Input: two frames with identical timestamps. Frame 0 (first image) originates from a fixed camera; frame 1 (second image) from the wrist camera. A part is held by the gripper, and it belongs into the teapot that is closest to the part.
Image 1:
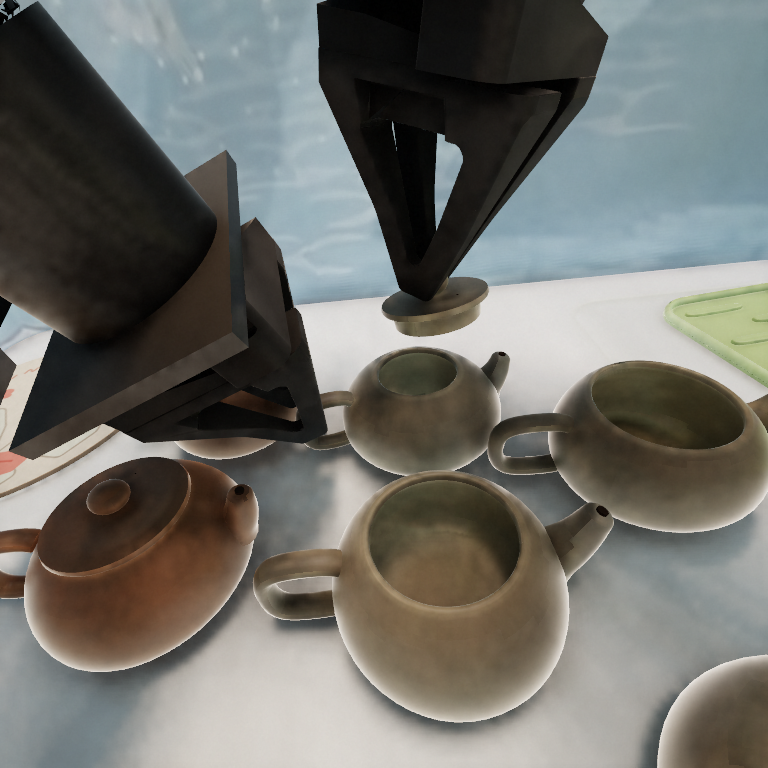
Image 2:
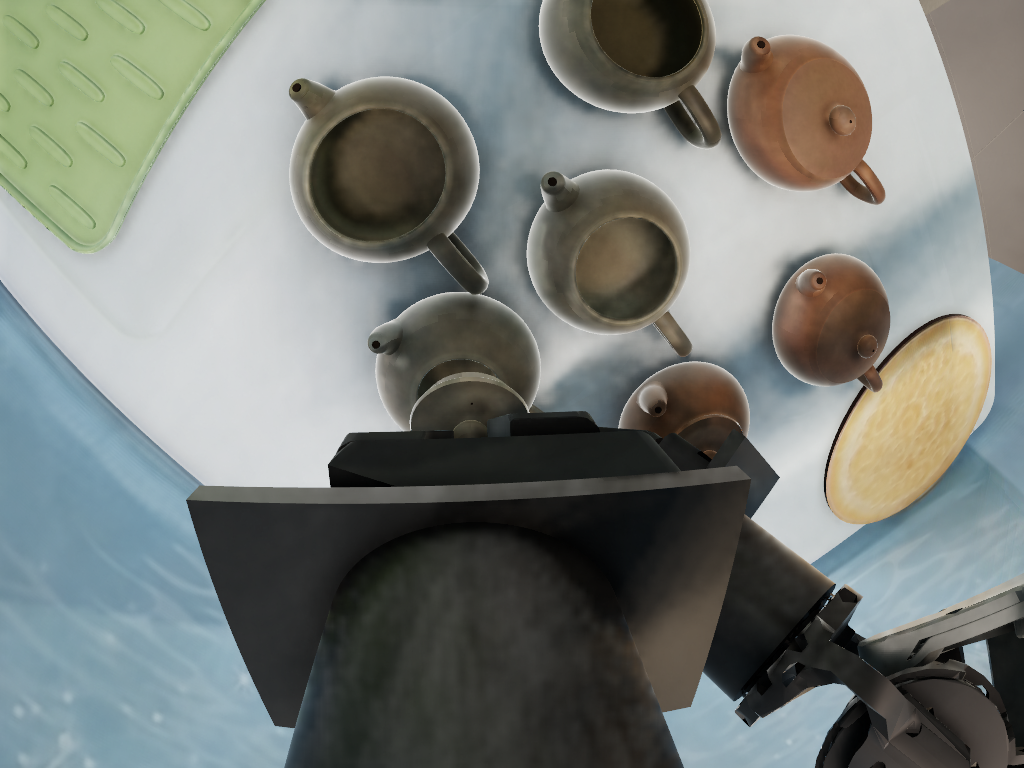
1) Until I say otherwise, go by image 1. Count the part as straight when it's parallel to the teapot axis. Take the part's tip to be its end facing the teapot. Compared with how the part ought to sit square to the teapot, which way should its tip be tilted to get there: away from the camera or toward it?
Away from the camera
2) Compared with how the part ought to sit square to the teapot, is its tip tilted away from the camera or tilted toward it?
Toward it
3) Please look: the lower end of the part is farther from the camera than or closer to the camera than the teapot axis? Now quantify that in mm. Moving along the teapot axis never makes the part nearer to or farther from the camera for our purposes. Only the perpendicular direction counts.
closer, 12 mm
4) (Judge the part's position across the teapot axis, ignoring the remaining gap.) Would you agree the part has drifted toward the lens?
Yes
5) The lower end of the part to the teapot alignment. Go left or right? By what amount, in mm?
left, 11 mm
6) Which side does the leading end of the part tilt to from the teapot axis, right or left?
right
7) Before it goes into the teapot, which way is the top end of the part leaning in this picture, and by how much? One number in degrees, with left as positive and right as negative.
7°
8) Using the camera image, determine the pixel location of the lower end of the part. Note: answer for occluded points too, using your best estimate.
[437, 318]
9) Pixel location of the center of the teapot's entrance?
[416, 370]
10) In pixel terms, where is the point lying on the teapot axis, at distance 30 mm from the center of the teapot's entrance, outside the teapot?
[412, 315]
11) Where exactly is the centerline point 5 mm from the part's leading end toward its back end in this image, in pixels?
[435, 307]
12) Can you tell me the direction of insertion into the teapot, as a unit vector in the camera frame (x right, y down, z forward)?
[0.11, 0.81, 0.58]
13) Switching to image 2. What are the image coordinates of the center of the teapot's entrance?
[460, 398]
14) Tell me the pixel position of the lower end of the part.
[469, 408]
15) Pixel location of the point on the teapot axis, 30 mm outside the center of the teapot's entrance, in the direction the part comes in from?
[462, 436]
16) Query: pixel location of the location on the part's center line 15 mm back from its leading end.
[470, 435]
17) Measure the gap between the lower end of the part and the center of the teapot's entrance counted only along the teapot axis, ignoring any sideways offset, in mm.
34 mm
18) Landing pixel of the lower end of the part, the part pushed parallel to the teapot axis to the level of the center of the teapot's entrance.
[466, 367]
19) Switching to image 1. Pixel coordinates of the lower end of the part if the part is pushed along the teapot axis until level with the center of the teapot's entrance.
[440, 383]
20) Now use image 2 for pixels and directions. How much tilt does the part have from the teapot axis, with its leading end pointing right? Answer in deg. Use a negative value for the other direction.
+1
